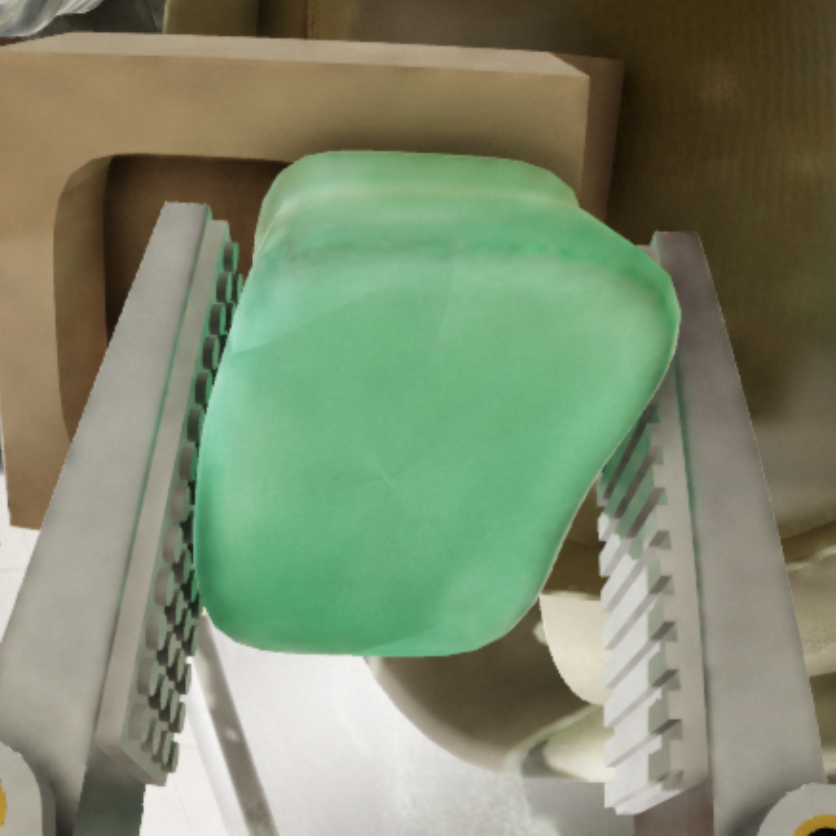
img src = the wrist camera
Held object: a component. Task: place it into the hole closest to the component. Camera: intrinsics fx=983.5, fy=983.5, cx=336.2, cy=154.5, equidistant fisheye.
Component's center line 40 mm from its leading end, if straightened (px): (413, 503)
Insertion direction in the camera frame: [0.07, -0.18, 0.98]
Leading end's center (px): (413, 339)
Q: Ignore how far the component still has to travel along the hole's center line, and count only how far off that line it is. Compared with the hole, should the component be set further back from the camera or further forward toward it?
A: Further back
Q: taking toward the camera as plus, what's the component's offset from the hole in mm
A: +8.7 mm
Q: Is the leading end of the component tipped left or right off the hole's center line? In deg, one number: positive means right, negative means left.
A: +1
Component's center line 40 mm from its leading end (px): (416, 465)
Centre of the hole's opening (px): (203, 334)
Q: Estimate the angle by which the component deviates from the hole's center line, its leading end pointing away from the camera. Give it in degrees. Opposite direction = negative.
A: +5
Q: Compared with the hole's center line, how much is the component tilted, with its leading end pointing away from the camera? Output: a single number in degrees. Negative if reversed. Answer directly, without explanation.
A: +5
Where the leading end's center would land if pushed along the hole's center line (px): (413, 328)
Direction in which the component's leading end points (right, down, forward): [0.07, -0.09, 0.99]
